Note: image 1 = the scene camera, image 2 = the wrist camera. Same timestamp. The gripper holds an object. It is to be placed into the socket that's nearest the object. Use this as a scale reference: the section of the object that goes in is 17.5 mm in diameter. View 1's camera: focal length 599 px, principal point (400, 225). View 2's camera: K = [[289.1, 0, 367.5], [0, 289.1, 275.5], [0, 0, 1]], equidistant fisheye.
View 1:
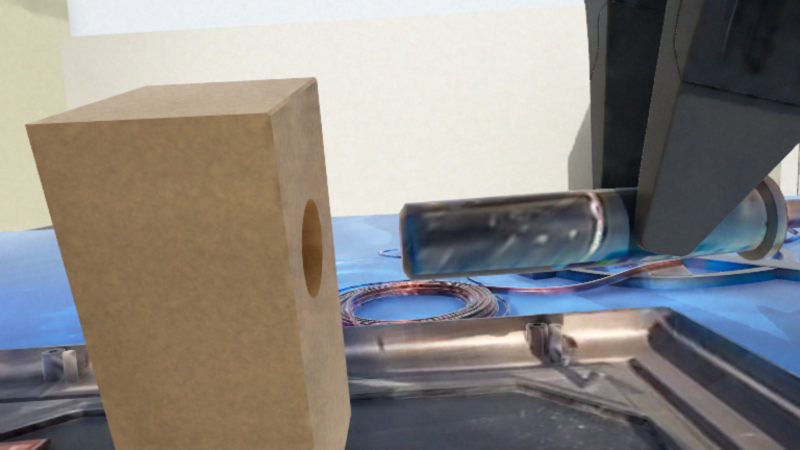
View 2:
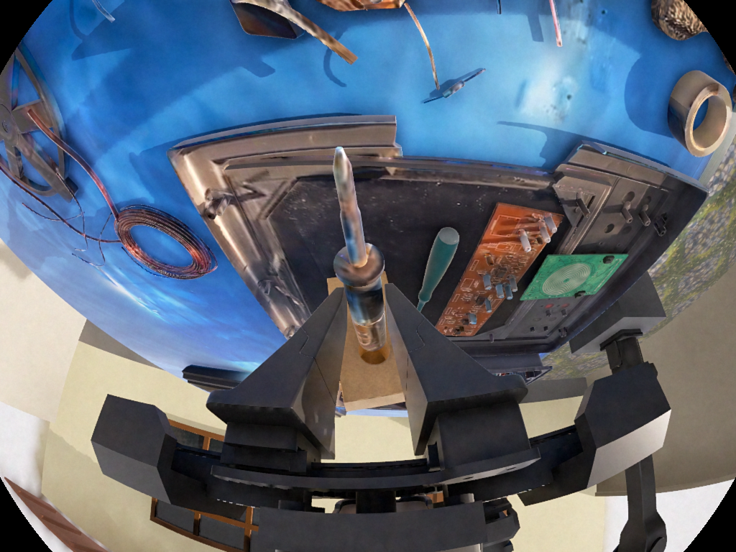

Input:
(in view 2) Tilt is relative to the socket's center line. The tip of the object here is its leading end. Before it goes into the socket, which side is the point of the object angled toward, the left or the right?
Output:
It's angled toward the right.

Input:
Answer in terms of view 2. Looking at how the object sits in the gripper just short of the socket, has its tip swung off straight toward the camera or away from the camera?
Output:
Its tip has swung 2° away from the camera.

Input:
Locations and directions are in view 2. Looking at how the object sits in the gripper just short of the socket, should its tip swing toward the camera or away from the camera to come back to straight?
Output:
Its tip should swing 2° toward the camera.

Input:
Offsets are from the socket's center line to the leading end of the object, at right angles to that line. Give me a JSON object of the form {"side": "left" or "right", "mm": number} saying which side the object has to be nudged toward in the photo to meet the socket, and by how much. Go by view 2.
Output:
{"side": "right", "mm": 1.9}
